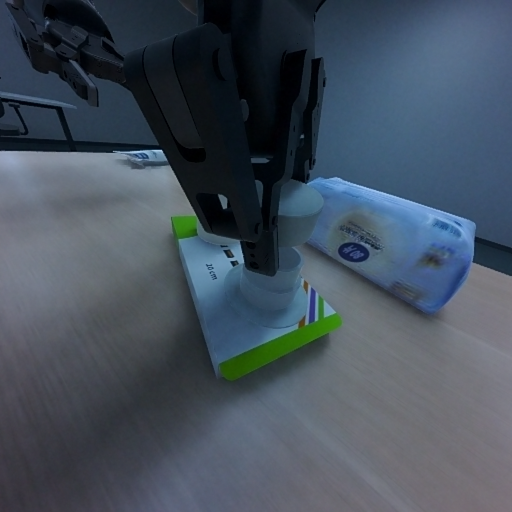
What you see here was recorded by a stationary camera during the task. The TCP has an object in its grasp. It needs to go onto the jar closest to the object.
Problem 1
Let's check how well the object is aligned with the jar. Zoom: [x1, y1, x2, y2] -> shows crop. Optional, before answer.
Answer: [200, 200, 320, 320]
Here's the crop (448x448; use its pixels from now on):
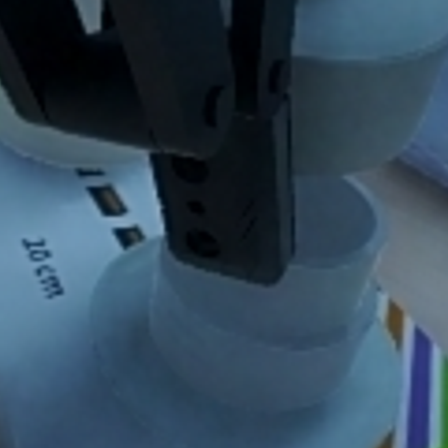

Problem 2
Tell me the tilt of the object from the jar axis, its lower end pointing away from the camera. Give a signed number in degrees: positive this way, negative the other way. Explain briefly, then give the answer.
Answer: If it were straight, the object would be seen about 67° from end-on
It's seen about 56° from end-on
Its rear end leans 67 - 56 = 11° closer to the camera, so its lower end points farther from the camera
Final answer: 11

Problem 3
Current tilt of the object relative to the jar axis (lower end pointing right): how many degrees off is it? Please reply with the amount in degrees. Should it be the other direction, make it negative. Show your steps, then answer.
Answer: Lower end at (286, 85)
10 mm back along its center line: (296, 40)
If it were straight, that would be at (298, 37)
The difference has a component of 1.3 px left
At about 5.35 px/mm, that's 1.3 / 5.35 = 0.2 mm
Its rear end leans asin(0.2 / 10) = 1° that way, so its lower end points right
Final answer: 1

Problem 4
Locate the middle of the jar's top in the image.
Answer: (288, 200)

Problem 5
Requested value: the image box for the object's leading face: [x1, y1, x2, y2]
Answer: [150, 16, 421, 177]

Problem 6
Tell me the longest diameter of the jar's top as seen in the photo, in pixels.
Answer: 207 px

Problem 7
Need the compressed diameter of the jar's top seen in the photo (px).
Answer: 111 px

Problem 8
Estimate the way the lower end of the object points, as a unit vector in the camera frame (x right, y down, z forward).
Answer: [-0.10, 0.70, 0.71]

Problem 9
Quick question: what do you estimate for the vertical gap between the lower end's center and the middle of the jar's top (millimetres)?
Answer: 24.7 mm

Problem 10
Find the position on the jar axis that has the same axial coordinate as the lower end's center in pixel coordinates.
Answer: (318, 96)

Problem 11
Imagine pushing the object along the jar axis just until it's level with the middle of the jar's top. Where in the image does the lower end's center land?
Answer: (260, 188)
